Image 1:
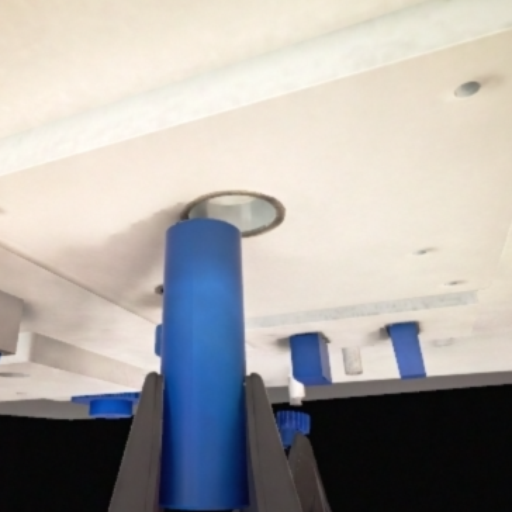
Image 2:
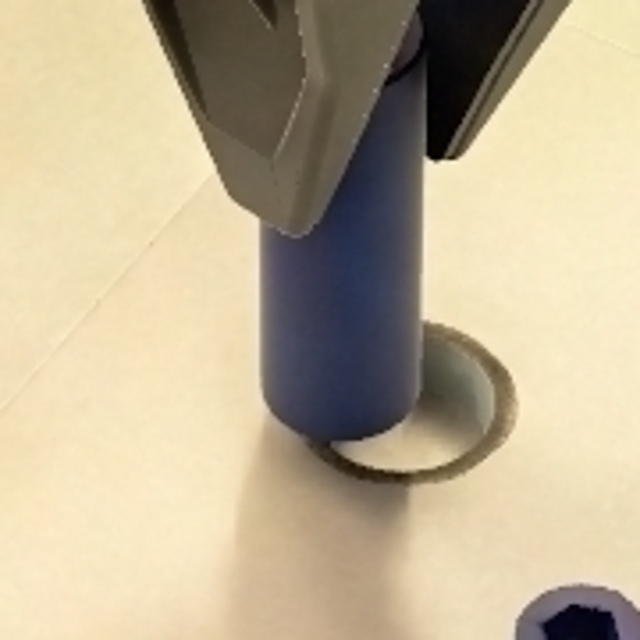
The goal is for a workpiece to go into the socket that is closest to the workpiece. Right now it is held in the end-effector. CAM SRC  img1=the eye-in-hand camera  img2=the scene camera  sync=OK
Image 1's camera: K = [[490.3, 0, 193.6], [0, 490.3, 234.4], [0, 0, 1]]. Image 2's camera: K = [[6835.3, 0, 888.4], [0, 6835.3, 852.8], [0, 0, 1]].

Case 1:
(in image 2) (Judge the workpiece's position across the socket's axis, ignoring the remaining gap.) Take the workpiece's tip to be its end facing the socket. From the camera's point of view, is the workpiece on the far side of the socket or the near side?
The near side

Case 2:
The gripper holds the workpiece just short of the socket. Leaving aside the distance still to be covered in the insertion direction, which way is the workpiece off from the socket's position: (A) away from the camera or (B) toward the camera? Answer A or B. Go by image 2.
B
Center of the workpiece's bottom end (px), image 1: [203, 233]
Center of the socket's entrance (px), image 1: [232, 216]
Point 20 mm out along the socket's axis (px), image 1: [235, 307]
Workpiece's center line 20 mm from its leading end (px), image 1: [203, 329]
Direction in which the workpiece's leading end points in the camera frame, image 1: [0.01, -0.91, 0.42]
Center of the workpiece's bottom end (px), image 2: [340, 385]
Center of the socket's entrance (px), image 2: [401, 402]
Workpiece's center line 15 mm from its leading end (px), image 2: [340, 281]
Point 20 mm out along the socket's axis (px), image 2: [403, 262]
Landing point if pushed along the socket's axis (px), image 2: [340, 418]
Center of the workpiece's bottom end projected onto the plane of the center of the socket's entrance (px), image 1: [202, 213]

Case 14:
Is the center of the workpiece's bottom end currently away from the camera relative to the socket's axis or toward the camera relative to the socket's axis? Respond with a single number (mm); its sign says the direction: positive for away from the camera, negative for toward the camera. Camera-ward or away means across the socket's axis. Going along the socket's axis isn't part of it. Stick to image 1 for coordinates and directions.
-2
